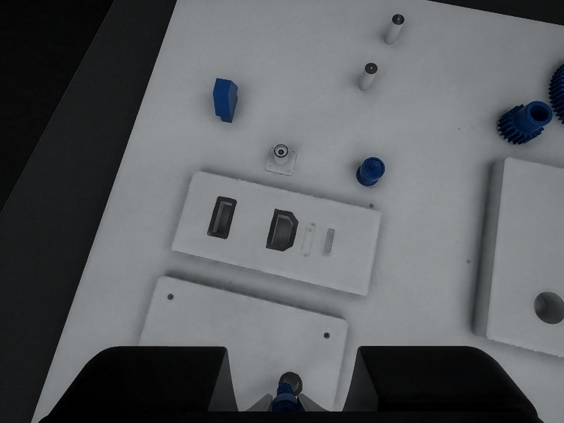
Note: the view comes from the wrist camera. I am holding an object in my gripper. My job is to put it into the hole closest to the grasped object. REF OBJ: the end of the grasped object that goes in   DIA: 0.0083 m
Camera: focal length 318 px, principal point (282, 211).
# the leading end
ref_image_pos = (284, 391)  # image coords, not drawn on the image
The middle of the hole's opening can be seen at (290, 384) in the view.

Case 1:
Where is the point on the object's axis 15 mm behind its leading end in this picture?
(285, 403)

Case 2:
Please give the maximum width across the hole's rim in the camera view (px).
18

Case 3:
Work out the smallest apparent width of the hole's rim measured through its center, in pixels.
16

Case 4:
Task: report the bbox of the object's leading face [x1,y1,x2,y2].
[276, 382, 293, 400]

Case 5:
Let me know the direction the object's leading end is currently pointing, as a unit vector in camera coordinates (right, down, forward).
[0.00, 0.19, 0.98]

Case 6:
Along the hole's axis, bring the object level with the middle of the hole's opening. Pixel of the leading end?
(285, 384)

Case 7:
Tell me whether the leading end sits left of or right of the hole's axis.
Left

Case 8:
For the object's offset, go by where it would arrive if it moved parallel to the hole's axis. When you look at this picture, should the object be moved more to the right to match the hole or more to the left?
right

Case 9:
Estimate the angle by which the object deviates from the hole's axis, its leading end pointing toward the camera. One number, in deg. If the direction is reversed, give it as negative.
+1
